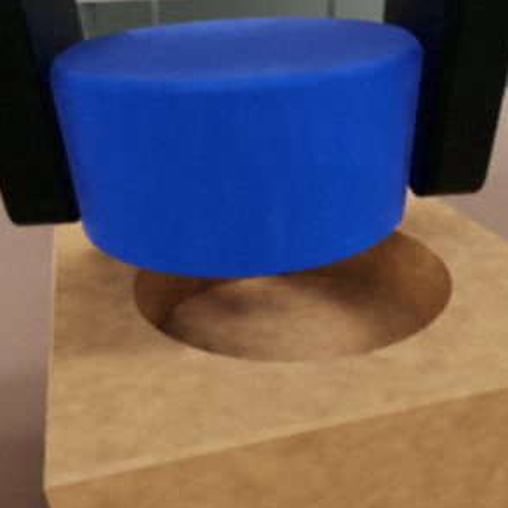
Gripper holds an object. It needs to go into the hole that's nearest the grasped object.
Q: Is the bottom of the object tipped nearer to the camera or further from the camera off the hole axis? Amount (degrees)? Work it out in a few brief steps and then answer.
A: If it were straight, the object would be seen about 71° from end-on
It's seen about 68° from end-on
Its upper end leans 71 - 68 = 3° nearer to the camera, so its bottom points further from the camera
So: Further, 3°

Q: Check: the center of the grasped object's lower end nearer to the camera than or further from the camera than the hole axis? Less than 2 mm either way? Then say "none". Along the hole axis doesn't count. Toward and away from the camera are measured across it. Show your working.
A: Bottom at [242, 199], hole at [289, 272]
Gap along the axis ≈ 8.6 mm
Pushed straight in, it lands at [246, 264]
Its miss has a component of 8.8 px further from the camera
Scale that way ≈ 3.51 px/mm
Offset = 8.8 / 3.51 = 2.5 mm
So: Further

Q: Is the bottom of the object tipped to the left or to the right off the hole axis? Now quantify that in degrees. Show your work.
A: Bottom at [242, 199]
10 mm back along its center line: [237, 112]
If it were straight, that would be at [237, 111]
The difference has a component of 0.2 px to the left
At about 9.06 px/mm, that's 0.2 / 9.06 = 0.0 mm
Its upper end leans asin(0.0 / 10) = 0° that way
So: 0°
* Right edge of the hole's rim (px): [446, 266]
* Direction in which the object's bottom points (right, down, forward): [0.05, 0.81, 0.59]
